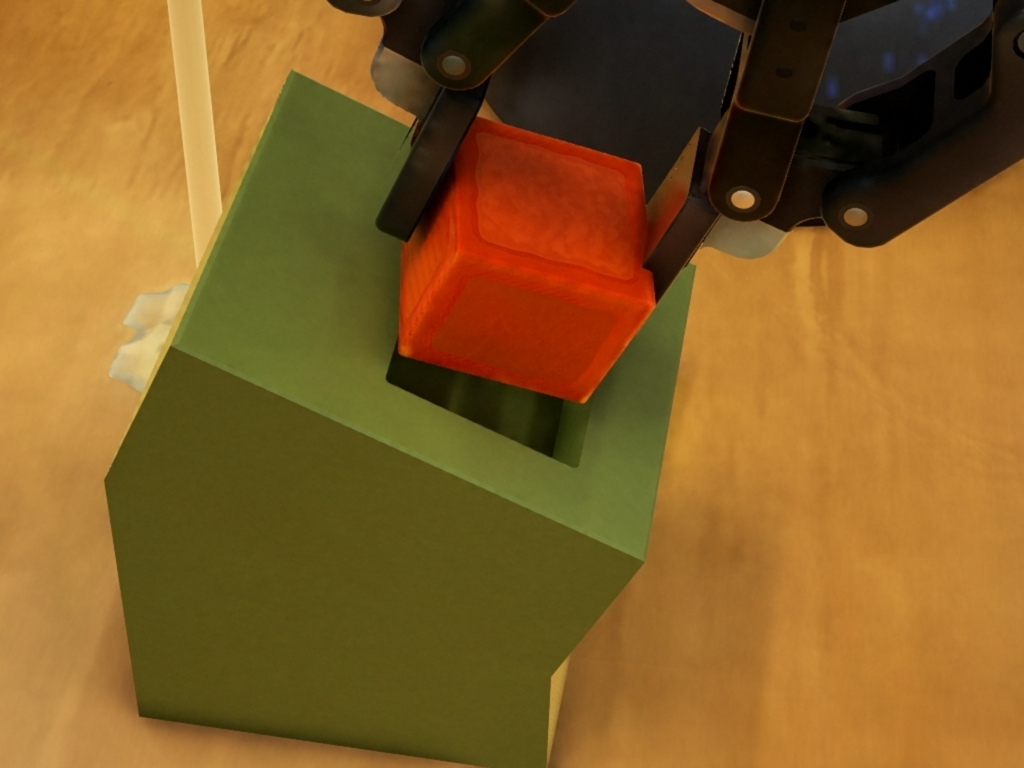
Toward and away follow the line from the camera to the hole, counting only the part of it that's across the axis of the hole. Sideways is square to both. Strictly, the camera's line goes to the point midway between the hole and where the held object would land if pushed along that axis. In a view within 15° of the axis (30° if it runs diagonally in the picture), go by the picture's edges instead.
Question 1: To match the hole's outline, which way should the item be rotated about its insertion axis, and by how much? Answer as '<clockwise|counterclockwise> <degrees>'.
clockwise 12.4
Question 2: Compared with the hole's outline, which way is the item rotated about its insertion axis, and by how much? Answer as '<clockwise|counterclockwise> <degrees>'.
counterclockwise 12.4
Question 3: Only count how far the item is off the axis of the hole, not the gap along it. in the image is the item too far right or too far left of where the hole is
too far left
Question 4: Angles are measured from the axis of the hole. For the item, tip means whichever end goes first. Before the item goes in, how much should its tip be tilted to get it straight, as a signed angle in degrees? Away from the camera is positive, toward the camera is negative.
-3.0°
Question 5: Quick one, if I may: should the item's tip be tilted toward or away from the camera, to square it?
Toward
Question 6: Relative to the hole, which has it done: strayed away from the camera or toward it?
away
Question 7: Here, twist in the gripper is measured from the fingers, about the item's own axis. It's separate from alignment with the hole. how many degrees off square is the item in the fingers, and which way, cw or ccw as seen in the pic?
12.0° ccw
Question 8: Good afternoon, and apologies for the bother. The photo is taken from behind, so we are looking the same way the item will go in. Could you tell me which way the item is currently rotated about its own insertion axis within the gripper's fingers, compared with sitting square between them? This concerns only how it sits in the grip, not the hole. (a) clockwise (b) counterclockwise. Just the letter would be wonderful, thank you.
b
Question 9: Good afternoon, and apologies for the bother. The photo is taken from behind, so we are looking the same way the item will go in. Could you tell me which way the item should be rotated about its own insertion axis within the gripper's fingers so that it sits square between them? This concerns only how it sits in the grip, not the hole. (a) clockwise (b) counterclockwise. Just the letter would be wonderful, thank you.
a
